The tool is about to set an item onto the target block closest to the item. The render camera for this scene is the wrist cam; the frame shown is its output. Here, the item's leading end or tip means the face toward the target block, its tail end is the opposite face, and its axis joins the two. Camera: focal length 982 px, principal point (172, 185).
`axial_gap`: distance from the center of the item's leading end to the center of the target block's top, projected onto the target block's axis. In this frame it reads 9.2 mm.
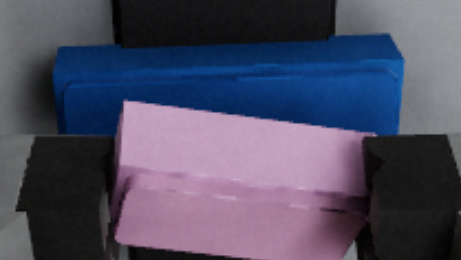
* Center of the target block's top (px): (230, 125)
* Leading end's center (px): (237, 154)
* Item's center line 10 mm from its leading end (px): (237, 219)
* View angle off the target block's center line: 27°
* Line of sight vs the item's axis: 54°
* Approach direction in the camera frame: [-0.02, -0.50, 0.87]
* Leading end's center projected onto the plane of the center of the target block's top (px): (231, 122)
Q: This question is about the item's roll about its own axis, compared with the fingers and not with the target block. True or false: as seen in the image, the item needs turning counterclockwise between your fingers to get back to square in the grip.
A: True
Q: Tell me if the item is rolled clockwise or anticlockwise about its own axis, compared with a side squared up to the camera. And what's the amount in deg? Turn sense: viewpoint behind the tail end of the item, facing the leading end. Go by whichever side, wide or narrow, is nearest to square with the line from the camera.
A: Clockwise, 14°
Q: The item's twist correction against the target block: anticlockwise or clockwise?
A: The twist correction is anticlockwise.
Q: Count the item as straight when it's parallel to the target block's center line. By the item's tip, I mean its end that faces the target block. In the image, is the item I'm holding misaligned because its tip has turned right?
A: Yes
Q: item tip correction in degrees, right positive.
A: -7
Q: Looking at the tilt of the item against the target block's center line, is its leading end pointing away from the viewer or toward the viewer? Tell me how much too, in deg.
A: Toward, 26°
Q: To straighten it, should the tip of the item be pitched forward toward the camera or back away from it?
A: The tip should be pitched back away from the camera.
